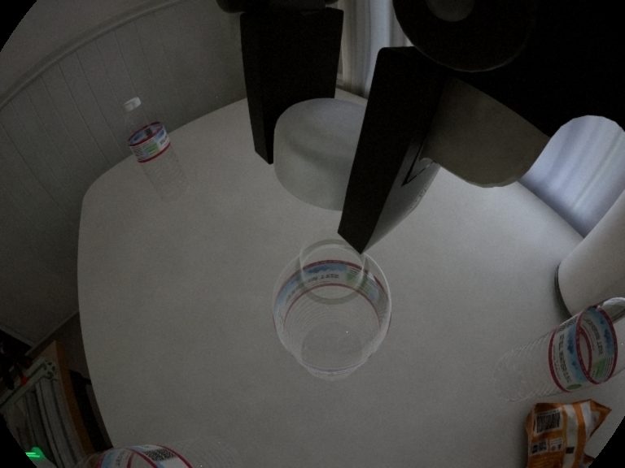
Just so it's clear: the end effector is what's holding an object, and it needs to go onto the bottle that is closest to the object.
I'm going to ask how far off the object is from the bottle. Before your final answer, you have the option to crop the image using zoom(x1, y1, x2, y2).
zoom(170, 110, 430, 370)
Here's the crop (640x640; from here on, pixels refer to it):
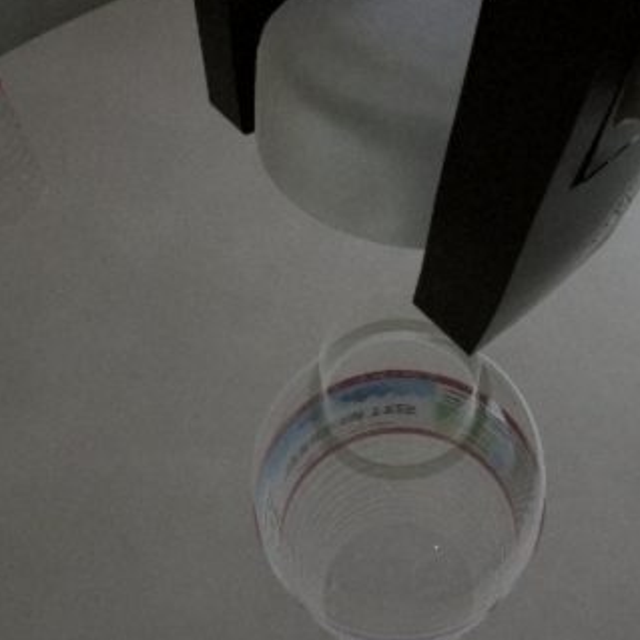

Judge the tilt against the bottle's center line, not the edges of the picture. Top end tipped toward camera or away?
toward

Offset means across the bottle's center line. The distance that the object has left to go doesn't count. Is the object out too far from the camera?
Yes

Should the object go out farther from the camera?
No

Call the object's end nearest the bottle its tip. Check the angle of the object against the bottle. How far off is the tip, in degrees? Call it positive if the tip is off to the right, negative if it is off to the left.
-9°
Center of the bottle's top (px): (399, 356)
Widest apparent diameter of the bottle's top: 163 px
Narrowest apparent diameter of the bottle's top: 136 px
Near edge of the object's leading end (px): (404, 252)
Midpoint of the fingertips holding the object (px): (397, 171)
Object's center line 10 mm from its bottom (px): (423, 51)
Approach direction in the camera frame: [0.06, 0.61, 0.79]
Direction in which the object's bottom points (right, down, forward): [-0.09, 0.55, 0.83]
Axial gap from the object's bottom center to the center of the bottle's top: 35.2 mm
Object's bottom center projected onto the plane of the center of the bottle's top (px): (404, 344)
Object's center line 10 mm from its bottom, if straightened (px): (404, 46)
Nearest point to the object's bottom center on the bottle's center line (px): (398, 150)
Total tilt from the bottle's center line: 10°
